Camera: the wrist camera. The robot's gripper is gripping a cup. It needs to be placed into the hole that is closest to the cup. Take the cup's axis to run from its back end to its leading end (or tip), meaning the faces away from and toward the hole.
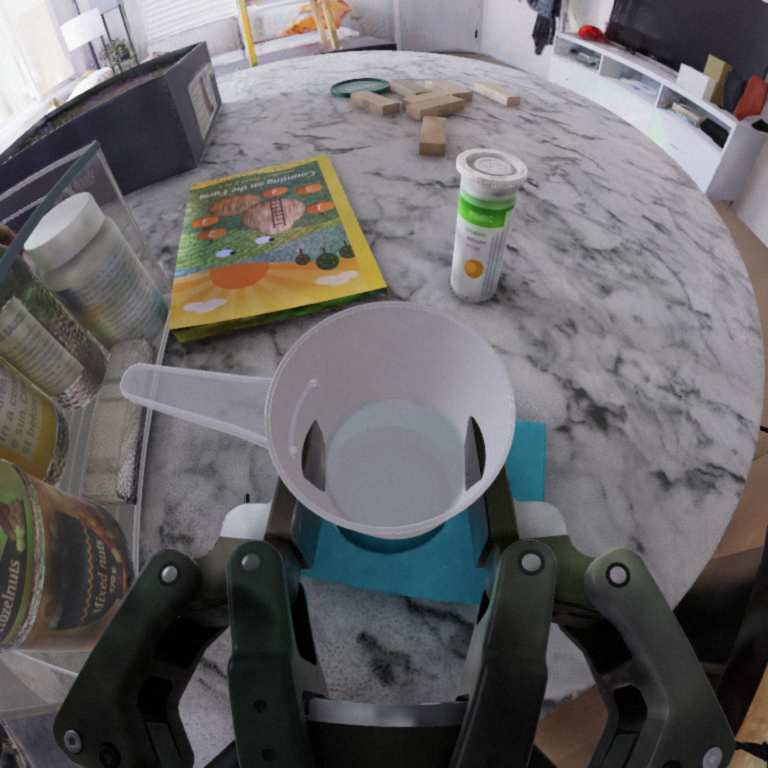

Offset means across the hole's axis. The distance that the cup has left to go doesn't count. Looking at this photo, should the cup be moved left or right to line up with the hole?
It should be moved left.
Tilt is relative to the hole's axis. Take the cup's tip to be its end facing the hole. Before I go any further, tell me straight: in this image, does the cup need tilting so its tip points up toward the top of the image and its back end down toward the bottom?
No
